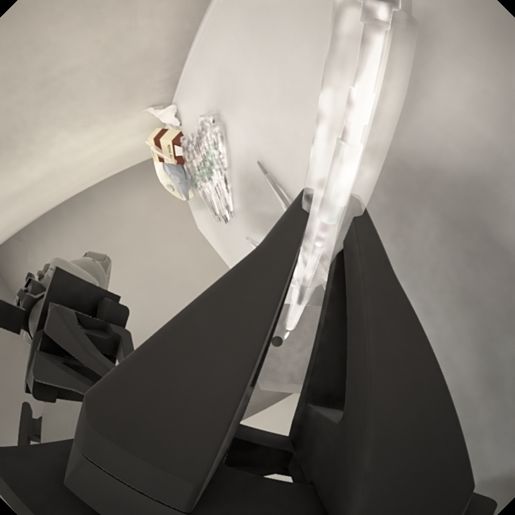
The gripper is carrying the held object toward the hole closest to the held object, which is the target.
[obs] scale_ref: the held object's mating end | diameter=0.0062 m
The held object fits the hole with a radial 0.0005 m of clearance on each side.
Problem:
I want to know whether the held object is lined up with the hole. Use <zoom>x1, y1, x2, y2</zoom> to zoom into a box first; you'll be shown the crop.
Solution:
<zoom>240, 300, 340, 400</zoom>
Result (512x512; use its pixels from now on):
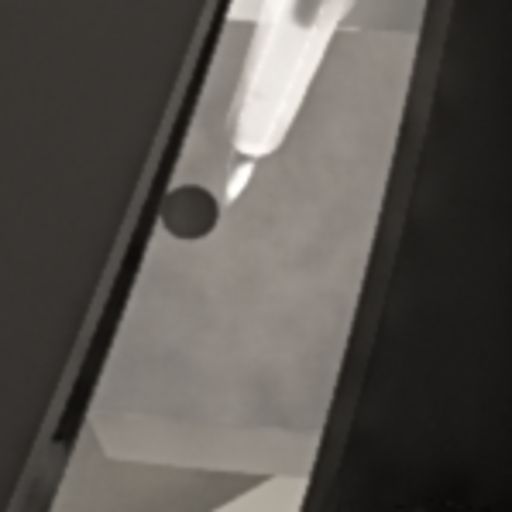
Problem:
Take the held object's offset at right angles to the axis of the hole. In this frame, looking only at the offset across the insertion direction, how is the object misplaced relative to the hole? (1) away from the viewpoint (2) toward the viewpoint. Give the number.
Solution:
2
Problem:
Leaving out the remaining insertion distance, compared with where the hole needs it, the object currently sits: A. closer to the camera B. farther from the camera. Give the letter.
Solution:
A
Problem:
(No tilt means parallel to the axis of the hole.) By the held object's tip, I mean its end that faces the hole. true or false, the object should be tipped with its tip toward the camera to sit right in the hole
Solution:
false
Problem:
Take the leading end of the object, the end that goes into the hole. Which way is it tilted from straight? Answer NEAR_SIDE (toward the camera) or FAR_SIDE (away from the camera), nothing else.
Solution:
NEAR_SIDE
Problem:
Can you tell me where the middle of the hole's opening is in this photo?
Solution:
(189, 212)
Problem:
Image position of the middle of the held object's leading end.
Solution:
(230, 189)
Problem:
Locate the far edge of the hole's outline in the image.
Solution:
(192, 184)
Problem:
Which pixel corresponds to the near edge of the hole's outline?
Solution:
(186, 240)
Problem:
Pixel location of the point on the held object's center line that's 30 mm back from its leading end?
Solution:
(278, 68)
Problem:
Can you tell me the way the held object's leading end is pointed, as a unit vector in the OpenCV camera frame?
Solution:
[-0.05, 0.64, 0.76]
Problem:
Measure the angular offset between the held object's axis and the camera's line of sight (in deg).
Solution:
23 degrees
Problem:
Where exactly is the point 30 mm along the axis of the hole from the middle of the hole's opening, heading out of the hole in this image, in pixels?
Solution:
(195, 127)
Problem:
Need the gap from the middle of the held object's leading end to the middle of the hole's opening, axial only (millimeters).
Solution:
15 mm
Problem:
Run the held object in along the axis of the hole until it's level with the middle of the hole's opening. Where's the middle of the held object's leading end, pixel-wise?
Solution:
(224, 226)
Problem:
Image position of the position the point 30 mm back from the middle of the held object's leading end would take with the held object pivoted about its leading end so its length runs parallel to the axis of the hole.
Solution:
(246, 87)
